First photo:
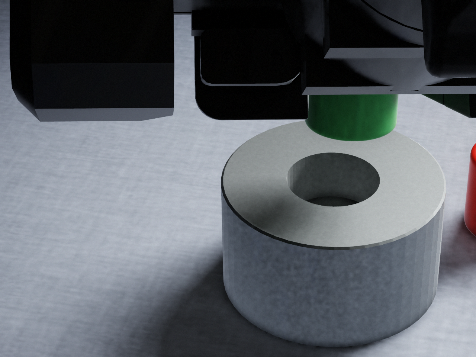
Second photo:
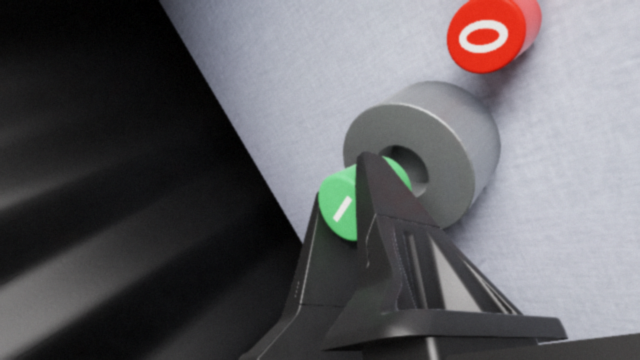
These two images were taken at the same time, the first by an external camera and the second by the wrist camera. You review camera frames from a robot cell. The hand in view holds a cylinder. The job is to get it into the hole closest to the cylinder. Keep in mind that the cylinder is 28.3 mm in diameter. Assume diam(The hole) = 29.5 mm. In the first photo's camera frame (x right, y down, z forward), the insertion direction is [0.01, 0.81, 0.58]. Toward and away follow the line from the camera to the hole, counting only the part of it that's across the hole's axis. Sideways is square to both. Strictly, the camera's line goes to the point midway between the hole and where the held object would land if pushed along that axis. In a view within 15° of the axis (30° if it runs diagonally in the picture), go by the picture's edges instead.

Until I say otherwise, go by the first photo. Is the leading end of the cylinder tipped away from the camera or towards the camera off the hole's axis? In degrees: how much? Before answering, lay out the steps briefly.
If it were straight, the cylinder would be seen about 57° from end-on
It's seen about 66° from end-on
Its back end leans 66 - 57 = 9° away from the camera, so its leading end points towards the camera
Answer: 9° towards
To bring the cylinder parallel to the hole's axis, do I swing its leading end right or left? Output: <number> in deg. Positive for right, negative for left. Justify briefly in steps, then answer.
Leading end at (350, 123)
10 mm back along its center line: (351, 93)
If it were straight, that would be at (351, 95)
The difference has a component of 0.2 px right
At about 3.29 px/mm, that's 0.2 / 3.29 = 0.1 mm
Its back end leans asin(0.1 / 10) = 1° that way, so its leading end points left
Answer: 1
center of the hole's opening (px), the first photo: (333, 178)
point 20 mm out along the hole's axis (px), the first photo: (334, 125)
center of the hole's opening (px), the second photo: (400, 172)
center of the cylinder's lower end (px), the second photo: (385, 185)
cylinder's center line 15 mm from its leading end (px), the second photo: (364, 197)
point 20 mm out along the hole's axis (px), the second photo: (379, 191)
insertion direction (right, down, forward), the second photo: [0.63, -0.44, 0.64]
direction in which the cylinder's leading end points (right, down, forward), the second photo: [0.70, -0.31, 0.65]
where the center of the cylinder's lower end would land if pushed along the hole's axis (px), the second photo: (405, 167)
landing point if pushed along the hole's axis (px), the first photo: (348, 176)
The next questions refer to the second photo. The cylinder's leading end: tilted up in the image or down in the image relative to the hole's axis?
down
